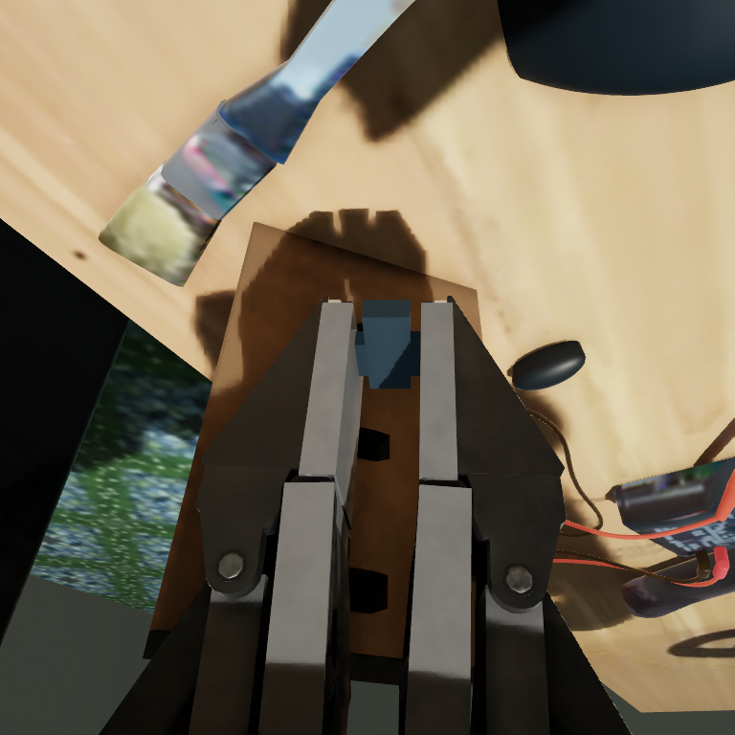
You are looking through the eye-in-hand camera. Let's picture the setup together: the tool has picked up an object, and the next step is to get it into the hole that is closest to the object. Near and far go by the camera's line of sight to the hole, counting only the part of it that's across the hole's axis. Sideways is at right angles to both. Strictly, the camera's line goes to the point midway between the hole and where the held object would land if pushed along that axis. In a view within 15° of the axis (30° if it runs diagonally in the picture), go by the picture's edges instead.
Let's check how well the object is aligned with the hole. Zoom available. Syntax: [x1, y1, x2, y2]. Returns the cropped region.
[210, 230, 510, 530]
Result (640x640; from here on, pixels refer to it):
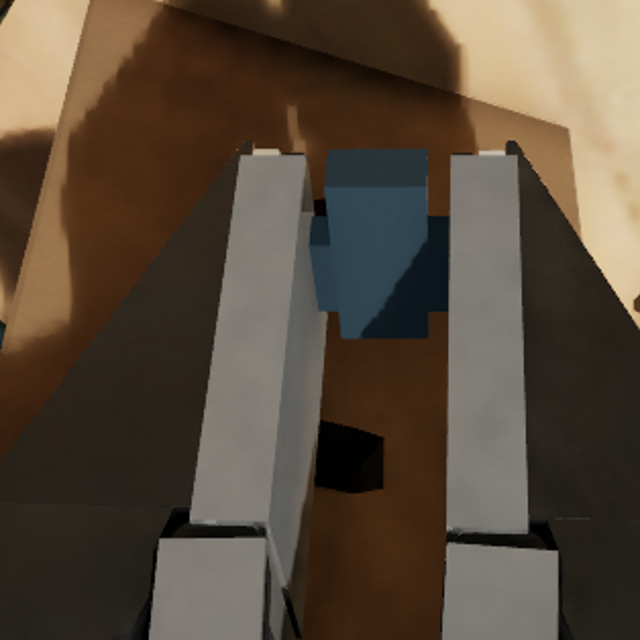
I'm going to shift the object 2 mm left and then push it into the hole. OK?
Not yet. That move goes the wrong way. Swing the object's rear end 21 degrees right and 13 degrees farther from the camera, pivoting on its leading end. Shift the object 2 mm right. Then push it straight in.
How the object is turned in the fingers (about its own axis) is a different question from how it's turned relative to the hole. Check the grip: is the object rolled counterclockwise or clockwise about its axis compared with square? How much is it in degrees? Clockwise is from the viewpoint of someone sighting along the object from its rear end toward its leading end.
counterclockwise, 1 degree
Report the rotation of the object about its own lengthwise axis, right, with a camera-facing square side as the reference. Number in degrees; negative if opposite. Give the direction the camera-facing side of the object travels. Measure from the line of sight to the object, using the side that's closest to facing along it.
-4
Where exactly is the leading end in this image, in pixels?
(385, 318)
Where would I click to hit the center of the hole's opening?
(312, 450)
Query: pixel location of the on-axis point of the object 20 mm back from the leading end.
(378, 192)
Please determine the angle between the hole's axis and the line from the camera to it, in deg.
35 degrees
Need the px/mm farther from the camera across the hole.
6.7
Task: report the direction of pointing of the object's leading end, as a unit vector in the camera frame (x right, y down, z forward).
[0.07, 0.59, 0.80]
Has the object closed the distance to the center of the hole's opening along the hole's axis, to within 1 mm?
no
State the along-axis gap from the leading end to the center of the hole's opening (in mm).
28 mm
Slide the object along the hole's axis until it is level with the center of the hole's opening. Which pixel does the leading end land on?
(298, 445)
